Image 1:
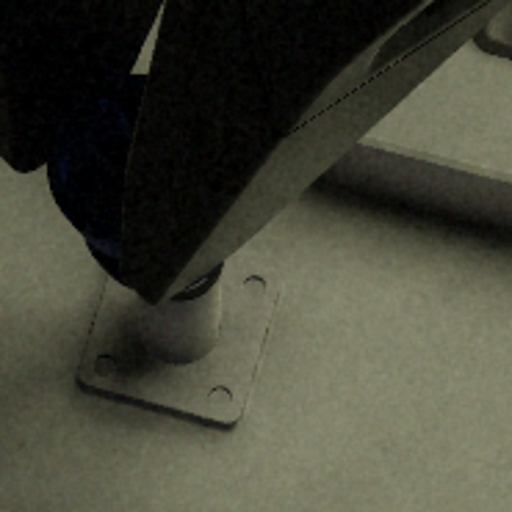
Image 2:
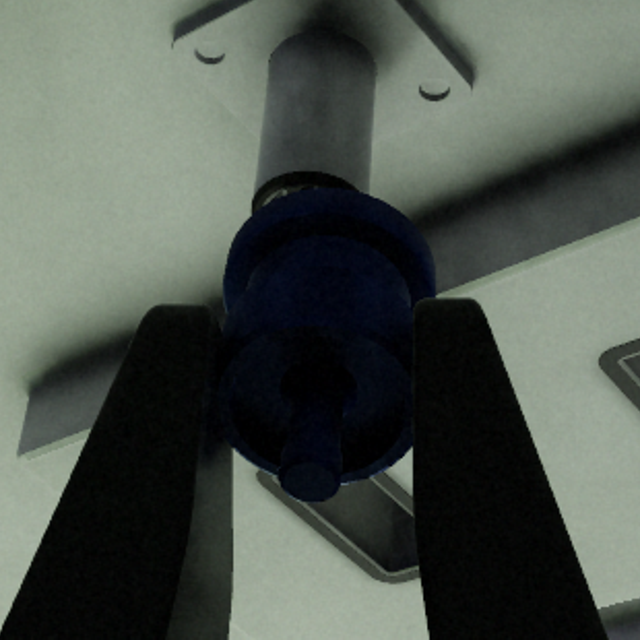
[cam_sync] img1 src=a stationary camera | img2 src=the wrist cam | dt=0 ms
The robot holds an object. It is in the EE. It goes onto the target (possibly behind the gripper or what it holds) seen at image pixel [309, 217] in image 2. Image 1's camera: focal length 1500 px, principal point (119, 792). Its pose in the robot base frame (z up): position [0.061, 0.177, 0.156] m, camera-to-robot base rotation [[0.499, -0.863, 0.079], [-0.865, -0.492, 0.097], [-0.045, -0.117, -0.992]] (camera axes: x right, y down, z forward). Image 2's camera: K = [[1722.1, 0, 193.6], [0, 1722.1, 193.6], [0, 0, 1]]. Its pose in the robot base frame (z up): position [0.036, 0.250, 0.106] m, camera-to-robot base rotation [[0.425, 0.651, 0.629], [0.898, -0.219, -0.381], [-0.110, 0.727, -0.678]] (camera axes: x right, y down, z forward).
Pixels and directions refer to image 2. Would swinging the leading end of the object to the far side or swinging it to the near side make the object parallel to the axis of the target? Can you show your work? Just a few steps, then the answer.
Leading end at (330, 273)
20 mm back along its center line: (311, 462)
If it were straight, that would be at (312, 522)
The difference has a component of 49.5 px to the near side
At about 9.3 px/mm, that's 49.5 / 9.3 = 5.3 mm
Its rear end leans asin(5.3 / 20) = 15° that way, so its leading end points to the far side
=> near side
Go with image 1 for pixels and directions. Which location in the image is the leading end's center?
(165, 214)
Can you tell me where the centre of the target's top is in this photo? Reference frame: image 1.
(178, 256)
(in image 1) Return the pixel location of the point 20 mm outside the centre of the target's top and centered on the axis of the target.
(177, 138)
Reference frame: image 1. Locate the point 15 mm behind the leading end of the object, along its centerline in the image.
(123, 155)
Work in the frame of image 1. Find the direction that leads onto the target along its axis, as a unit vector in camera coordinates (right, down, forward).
[0.05, 0.12, 0.99]
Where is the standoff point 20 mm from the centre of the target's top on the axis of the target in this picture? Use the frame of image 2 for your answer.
(289, 450)
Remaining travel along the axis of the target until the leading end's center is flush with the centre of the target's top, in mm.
5.2 mm
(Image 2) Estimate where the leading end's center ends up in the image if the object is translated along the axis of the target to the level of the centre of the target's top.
(334, 217)
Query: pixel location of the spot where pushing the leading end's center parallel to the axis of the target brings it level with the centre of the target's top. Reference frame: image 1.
(165, 242)
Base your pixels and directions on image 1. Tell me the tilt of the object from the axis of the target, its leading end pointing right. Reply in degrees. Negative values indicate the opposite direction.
+12
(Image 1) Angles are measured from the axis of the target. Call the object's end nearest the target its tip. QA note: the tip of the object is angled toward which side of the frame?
Right
